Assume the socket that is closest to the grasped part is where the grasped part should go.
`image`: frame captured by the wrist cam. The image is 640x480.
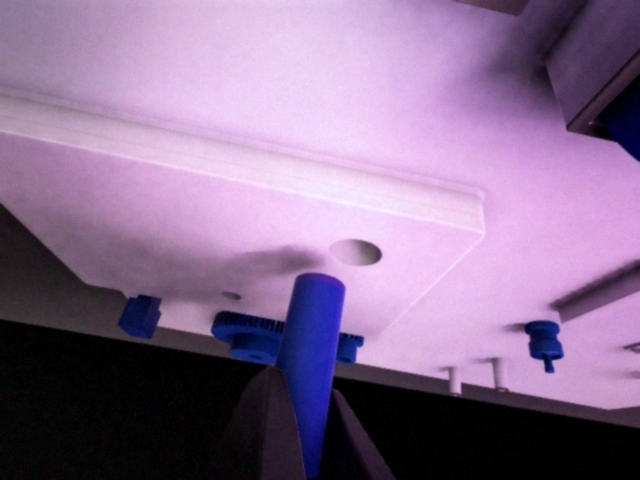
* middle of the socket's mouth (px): (355, 253)
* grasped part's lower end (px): (320, 283)
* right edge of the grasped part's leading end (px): (346, 288)
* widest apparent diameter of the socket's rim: 53 px
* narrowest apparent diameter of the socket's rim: 27 px
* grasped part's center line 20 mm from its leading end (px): (307, 348)
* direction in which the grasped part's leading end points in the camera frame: [0.18, -0.84, 0.52]
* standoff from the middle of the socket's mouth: 10.9 mm
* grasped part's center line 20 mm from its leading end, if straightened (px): (310, 348)
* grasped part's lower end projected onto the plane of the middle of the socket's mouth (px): (325, 253)
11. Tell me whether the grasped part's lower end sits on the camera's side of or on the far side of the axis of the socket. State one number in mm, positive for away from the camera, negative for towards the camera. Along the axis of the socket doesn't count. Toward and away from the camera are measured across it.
2.4
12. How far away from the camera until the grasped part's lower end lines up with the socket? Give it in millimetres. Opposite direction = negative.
-2.4
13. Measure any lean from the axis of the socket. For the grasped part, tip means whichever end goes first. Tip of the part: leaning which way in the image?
Right
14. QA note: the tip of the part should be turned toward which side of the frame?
Left
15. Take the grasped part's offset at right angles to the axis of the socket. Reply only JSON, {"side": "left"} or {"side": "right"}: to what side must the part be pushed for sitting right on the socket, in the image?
{"side": "right"}
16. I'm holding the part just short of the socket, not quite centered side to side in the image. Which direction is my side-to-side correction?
Rightward.
